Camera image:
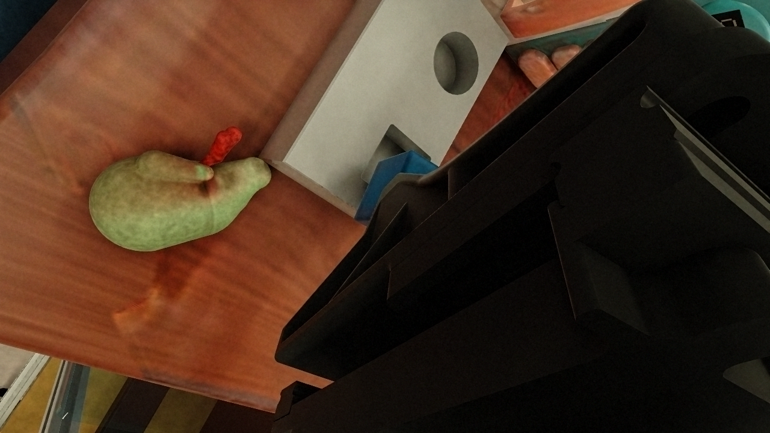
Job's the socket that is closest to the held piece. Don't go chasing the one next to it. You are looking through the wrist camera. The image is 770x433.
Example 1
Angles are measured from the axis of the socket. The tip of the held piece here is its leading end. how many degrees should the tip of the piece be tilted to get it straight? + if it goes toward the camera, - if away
+7°
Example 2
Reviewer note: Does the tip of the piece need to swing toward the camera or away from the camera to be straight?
The tip needs to swing 7° toward the camera.
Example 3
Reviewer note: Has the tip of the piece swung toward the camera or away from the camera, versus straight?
The tip has swung 7° away from the camera.
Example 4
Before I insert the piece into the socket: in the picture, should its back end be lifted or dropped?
Dropped
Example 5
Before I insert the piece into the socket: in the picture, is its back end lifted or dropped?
Lifted
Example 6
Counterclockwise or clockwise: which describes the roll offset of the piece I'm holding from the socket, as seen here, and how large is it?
Counterclockwise, 4°.
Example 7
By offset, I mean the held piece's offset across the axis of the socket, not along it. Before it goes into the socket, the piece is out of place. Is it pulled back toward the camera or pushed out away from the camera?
Pulled back
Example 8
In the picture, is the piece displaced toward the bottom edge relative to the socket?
Yes
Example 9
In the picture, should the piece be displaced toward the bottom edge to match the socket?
No
